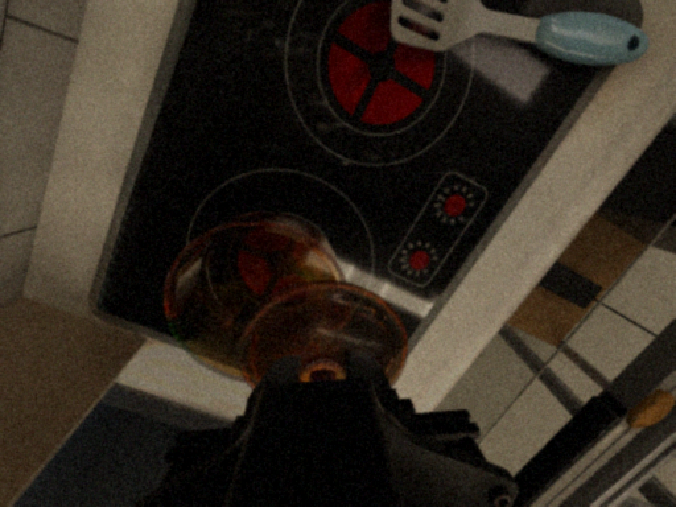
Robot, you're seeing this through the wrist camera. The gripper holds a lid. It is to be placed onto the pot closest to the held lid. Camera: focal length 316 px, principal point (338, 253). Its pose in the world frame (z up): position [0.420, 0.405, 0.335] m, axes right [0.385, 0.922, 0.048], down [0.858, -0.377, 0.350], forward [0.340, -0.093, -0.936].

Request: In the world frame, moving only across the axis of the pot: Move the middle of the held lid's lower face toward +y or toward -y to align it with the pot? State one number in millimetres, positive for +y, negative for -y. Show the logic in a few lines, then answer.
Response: Move to the right ≈ -33.7 mm, along [0.54, 0.84, 0.00]
Move further from the camera ≈ -16.9 mm, along [0.84, -0.54, 0.00]
y: -33.7 × 0.84 + -16.9 × -0.54 = -19.2 mm
=> -19.2
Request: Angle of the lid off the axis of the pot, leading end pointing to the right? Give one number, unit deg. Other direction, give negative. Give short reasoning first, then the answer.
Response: Leading end at (323, 353)
10 mm back along its center line: (323, 368)
If it were straight, that would be at (323, 367)
The difference has a component of 0.4 px to the right
At about 2.14 px/mm, that's 0.4 / 2.14 = 0.2 mm
Its back end leans asin(0.2 / 10) = 1° that way, so its leading end points to the left
=> -1
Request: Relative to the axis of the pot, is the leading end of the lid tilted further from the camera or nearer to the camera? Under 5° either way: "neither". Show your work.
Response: If it were straight, the lid would be seen about 38° from end-on
It's seen about 41° from end-on
Its back end leans 41 - 38 = 3° further from the camera, so its leading end points nearer to the camera
=> neither
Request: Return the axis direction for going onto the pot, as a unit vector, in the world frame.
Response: [0.00, 0.00, -1.00]
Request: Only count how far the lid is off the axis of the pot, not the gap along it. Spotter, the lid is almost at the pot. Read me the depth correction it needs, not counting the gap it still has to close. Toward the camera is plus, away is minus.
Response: +16.9 mm
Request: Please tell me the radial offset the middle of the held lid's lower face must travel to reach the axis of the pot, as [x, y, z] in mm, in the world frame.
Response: [-32.5, -19.2, 0.0]
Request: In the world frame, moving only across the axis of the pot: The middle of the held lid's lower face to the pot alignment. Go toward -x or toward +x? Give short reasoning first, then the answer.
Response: Move to the right ≈ -33.7 mm, along [0.54, 0.84, 0.00]
Move further from the camera ≈ -16.9 mm, along [0.84, -0.54, 0.00]
x: -33.7 × 0.54 + -16.9 × 0.84 = -32.4 mm
=> -x
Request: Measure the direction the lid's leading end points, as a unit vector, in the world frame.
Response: [-0.05, 0.01, -1.00]
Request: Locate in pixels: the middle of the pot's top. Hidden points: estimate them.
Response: (259, 309)
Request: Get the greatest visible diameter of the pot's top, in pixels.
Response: 180 px
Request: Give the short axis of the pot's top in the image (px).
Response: 154 px
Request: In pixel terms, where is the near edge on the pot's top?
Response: (268, 224)
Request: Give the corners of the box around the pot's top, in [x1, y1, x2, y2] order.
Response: [168, 224, 347, 379]
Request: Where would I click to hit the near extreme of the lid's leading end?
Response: (338, 279)
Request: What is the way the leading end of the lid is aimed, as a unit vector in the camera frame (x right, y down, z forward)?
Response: [-0.06, -0.40, 0.91]
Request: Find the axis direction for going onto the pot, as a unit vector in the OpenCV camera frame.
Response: [-0.05, -0.35, 0.94]
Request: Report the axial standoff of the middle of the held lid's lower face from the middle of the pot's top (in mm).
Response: 5.5 mm
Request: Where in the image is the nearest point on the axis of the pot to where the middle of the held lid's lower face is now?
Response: (257, 315)
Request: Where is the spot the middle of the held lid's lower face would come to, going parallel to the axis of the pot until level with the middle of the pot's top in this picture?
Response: (323, 346)
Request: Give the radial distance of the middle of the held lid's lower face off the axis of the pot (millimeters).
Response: 37.7 mm
